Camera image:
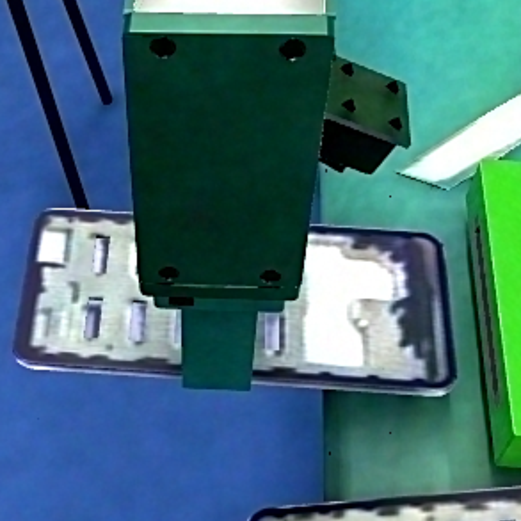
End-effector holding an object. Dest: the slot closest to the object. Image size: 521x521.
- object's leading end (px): [450, 311]
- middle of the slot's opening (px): [486, 306]
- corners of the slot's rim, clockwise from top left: [479, 224], [498, 389], [494, 396], [475, 233]
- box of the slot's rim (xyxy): [475, 224, 498, 396]
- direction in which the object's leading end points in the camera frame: [1.00, 0.07, -0.03]
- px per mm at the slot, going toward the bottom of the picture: 2.7
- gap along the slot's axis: 13 mm
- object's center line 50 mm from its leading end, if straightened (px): [319, 301]
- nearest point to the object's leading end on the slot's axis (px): [452, 303]
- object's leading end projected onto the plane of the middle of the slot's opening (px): [484, 313]

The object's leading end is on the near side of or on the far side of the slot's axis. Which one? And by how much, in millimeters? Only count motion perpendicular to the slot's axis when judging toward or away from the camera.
Hard to tell from this view: somewhere between 8 mm to the near side and 3 mm to the far side. I'd look again from closer, or from another side.
